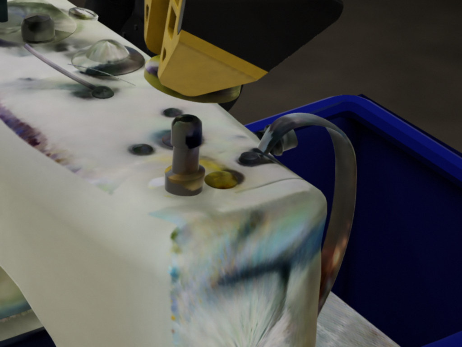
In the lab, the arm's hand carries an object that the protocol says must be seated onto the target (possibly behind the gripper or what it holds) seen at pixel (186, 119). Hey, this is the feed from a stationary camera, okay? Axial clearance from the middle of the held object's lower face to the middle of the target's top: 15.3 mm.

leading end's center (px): (191, 84)
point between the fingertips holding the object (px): (166, 71)
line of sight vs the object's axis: 68 degrees
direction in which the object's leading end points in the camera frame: [-0.19, 0.88, 0.43]
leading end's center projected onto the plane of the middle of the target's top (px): (191, 120)
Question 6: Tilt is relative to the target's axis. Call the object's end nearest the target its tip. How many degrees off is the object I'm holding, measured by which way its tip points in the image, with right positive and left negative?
-10°
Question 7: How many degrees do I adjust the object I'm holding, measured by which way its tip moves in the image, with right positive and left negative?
10°
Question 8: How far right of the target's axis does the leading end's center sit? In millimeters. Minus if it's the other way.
1.9
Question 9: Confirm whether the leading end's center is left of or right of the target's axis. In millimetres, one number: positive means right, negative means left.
1.9
